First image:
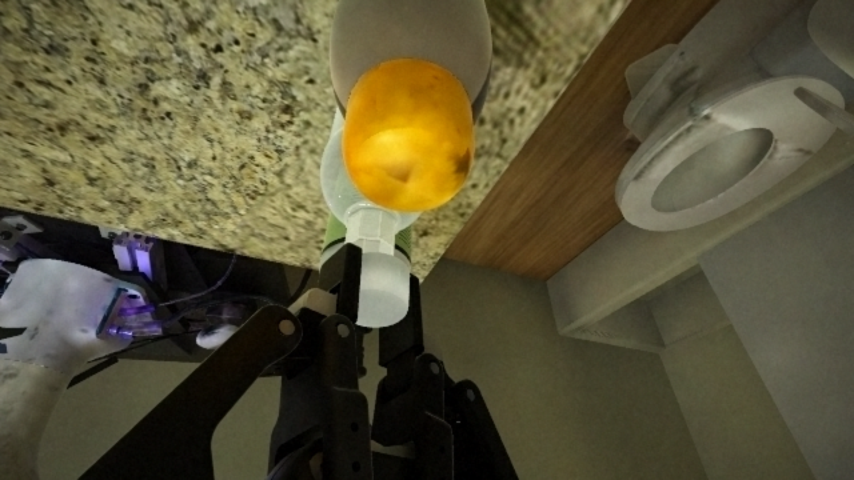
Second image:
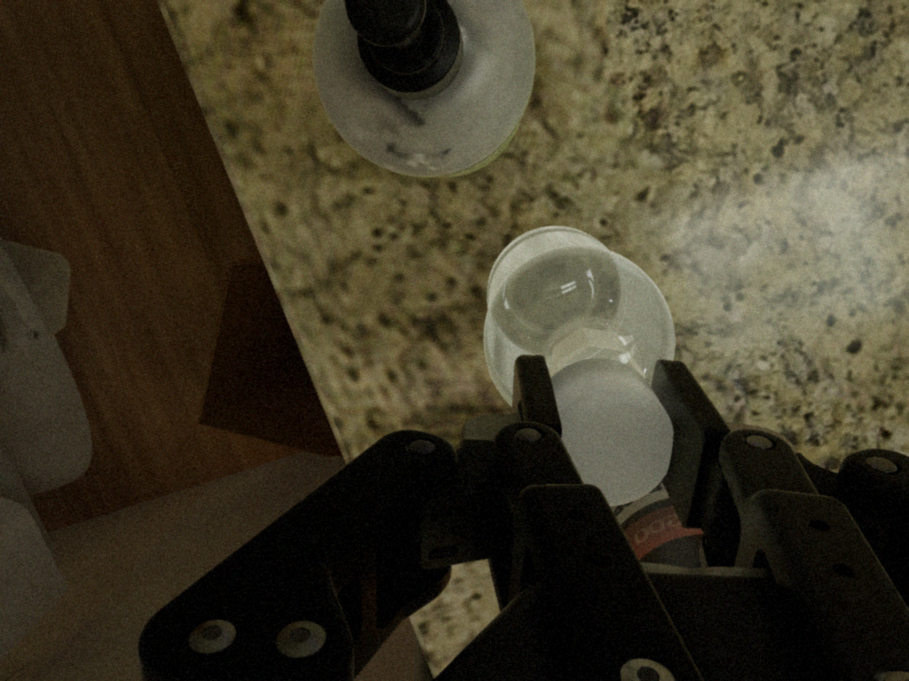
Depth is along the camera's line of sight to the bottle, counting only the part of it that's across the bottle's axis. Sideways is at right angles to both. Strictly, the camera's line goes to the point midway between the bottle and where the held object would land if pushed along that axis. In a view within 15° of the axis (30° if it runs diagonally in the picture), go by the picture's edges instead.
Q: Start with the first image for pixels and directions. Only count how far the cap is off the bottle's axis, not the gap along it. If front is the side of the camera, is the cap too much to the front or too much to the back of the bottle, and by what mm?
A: Too much to the front, 1.9 mm.
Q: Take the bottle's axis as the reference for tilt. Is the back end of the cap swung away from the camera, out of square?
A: No
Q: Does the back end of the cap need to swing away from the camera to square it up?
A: Yes
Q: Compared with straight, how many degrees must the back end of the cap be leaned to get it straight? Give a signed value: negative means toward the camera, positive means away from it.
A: +5°
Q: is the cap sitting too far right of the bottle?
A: yes
